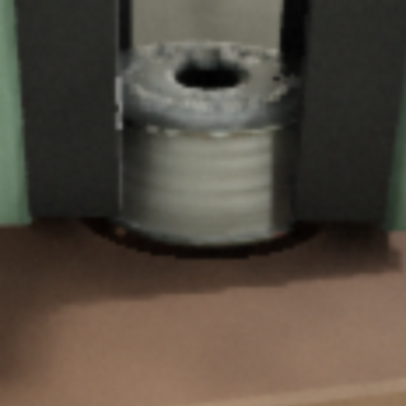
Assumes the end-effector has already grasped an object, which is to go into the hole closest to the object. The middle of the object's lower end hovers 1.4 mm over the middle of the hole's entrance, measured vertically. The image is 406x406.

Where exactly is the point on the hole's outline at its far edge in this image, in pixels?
(204, 156)
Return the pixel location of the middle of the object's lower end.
(203, 194)
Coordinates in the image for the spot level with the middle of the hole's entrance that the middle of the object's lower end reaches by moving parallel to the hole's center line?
(203, 208)
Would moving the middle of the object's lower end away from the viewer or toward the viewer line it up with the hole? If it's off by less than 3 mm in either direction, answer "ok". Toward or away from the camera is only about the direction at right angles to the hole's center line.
ok
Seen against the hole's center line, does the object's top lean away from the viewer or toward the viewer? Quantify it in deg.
Toward, 4.6°
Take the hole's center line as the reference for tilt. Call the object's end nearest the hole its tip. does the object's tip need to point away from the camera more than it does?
no
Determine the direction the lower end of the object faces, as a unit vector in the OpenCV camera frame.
[-0.02, 0.87, 0.50]
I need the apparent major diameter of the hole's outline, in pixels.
257 px
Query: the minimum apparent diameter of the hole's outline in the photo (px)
103 px
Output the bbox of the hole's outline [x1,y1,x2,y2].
[74, 156, 331, 258]
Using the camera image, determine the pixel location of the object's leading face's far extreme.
(205, 145)
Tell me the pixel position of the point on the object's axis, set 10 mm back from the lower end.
(207, 94)
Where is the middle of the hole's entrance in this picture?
(203, 201)
